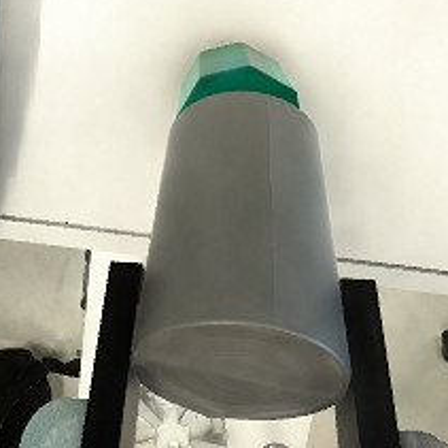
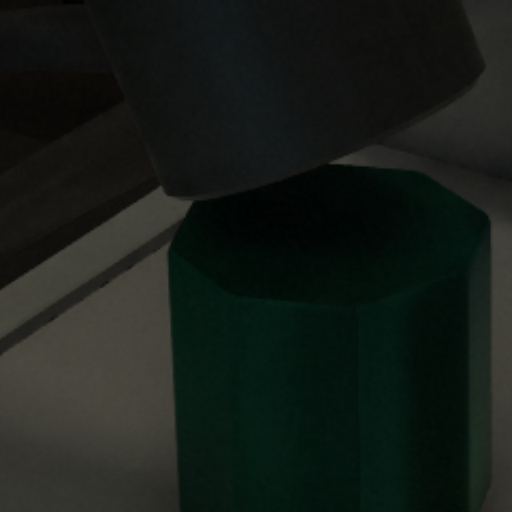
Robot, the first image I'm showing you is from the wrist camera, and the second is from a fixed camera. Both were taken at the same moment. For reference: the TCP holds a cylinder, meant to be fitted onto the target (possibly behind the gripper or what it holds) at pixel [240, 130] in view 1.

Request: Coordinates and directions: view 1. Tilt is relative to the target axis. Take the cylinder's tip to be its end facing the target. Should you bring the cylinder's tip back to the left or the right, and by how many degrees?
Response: The left, 9°
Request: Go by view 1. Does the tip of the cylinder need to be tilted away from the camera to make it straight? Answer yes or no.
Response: yes
